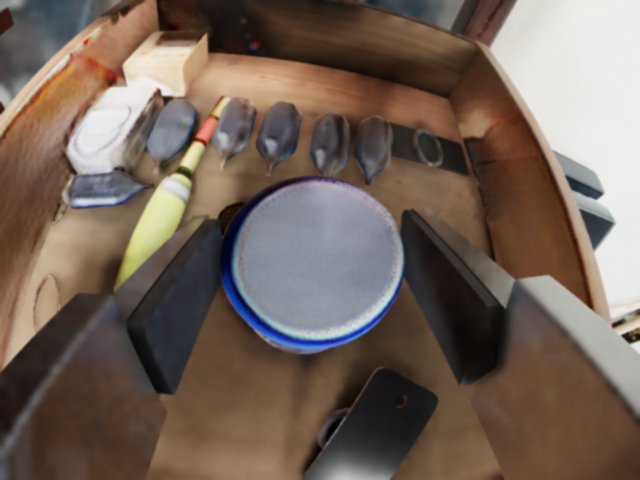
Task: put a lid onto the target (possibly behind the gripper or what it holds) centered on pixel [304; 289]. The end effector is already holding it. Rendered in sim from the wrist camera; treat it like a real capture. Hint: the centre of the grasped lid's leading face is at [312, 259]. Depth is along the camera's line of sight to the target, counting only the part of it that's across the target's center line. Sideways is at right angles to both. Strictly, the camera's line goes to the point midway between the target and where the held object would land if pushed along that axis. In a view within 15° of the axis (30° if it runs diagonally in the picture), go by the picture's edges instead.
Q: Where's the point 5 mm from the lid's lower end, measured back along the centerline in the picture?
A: [311, 250]
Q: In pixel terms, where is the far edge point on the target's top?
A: [325, 238]
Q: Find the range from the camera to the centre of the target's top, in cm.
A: 11.1 cm
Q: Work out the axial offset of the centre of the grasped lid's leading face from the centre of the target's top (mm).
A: 31.7 mm
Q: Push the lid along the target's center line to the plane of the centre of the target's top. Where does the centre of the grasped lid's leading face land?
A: [297, 296]
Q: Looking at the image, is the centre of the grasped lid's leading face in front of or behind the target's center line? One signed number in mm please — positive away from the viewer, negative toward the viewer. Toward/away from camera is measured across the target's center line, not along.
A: -3.4
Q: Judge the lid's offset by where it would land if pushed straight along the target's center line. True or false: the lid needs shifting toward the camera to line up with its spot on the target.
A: False
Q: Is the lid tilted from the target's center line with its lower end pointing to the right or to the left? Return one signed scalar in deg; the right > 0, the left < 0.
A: +10
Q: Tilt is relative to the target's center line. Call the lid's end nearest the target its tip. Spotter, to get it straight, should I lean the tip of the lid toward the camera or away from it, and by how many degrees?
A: Toward the camera, 4°
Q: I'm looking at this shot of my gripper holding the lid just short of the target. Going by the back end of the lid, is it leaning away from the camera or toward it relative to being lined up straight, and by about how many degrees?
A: Toward the camera, 4°
